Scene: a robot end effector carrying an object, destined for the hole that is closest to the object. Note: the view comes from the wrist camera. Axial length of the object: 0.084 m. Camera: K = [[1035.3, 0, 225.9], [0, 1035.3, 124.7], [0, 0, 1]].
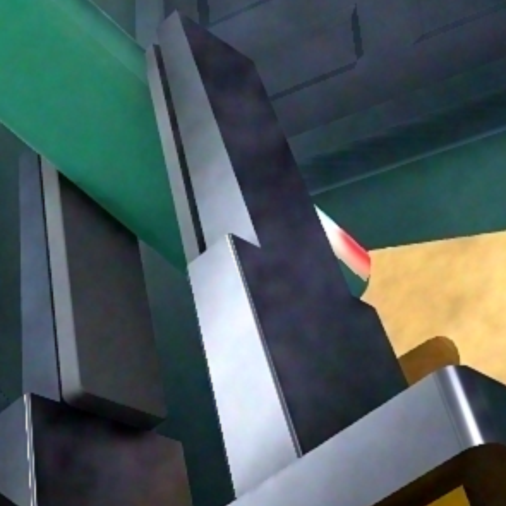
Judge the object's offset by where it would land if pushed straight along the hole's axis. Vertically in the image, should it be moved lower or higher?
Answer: Lower
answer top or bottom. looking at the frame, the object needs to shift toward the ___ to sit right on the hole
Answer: bottom
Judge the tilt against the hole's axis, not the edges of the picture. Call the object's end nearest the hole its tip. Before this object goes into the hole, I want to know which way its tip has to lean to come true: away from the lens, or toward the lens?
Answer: Away from the lens
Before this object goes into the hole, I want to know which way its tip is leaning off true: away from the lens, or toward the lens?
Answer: Toward the lens
